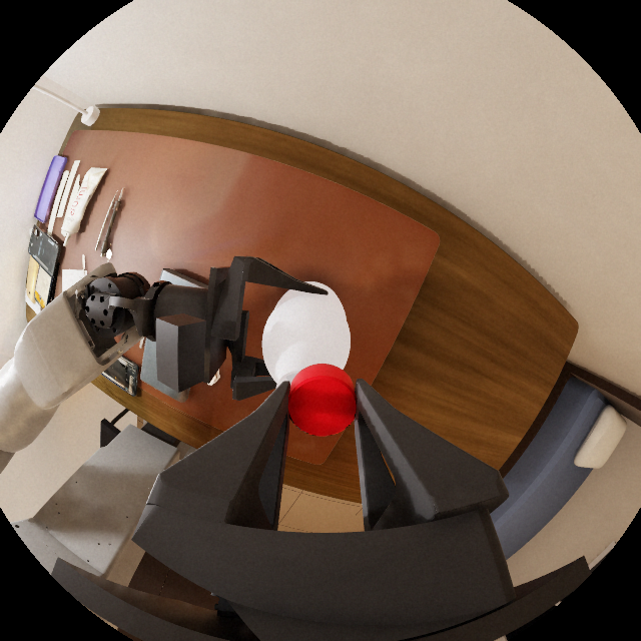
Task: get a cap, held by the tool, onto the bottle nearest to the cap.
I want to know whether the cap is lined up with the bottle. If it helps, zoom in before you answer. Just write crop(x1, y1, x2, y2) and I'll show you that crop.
crop(210, 300, 350, 440)
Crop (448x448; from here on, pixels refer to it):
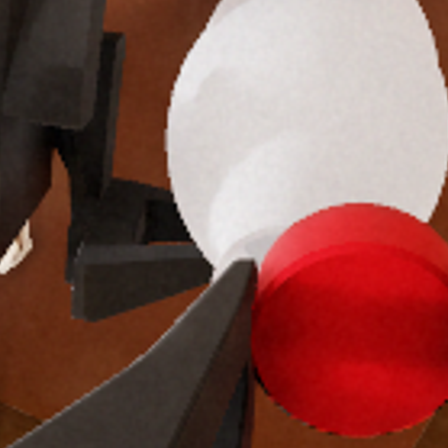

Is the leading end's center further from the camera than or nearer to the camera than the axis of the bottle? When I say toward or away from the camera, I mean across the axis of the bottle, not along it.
nearer

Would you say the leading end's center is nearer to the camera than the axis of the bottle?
yes

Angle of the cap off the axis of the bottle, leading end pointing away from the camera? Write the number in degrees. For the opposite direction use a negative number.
1
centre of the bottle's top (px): x=286, y=295
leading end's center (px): x=359, y=298
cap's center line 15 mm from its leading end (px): x=361, y=348
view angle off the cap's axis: 27 degrees
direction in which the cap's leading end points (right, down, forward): [-0.01, -0.18, 0.98]
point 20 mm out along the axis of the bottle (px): x=277, y=361
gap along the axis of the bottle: 8.0 mm
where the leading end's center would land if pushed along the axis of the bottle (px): x=358, y=274
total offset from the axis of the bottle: 12.1 mm
